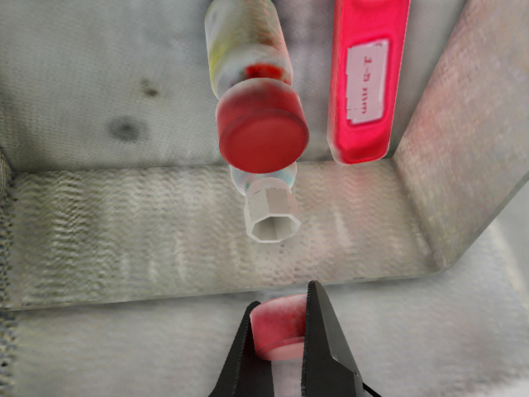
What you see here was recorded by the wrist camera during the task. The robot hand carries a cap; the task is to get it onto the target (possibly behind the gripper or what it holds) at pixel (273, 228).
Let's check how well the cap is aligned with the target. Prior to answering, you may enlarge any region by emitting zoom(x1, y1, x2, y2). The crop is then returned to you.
zoom(150, 197, 350, 397)
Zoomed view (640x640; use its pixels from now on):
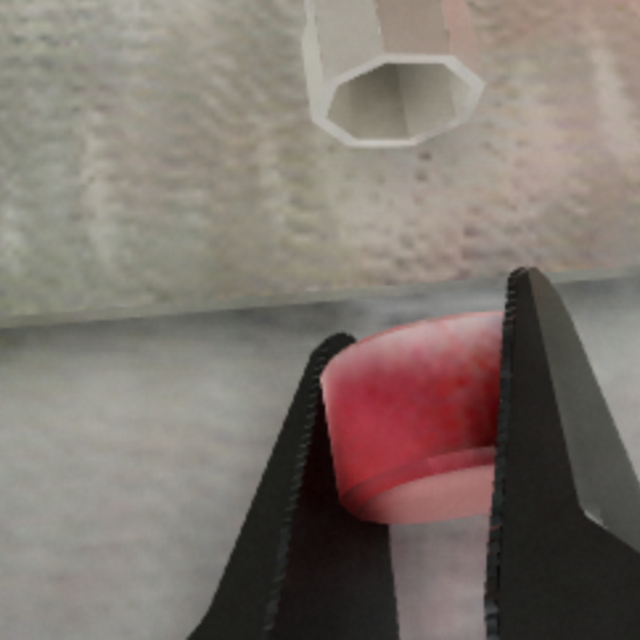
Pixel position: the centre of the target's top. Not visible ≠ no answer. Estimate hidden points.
(397, 102)
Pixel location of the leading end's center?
(439, 353)
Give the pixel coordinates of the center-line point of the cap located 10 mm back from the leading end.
(460, 460)
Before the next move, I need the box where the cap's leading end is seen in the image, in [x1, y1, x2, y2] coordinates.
[321, 309, 558, 392]
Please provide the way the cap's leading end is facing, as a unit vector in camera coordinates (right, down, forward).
[-0.16, -0.85, 0.51]
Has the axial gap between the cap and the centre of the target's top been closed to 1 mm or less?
no
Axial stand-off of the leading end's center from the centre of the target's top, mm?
24.2 mm
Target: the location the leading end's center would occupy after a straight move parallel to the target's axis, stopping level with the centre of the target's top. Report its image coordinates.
(401, 136)
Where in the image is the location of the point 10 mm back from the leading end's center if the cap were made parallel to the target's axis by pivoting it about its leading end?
(458, 457)
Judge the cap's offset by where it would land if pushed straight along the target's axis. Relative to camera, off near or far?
Far
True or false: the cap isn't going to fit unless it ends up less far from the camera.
True
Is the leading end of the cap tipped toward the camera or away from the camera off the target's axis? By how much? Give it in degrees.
toward, 6°
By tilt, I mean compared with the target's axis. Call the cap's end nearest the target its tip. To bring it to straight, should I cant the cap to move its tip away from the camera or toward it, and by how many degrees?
Tip away from the camera, 6°
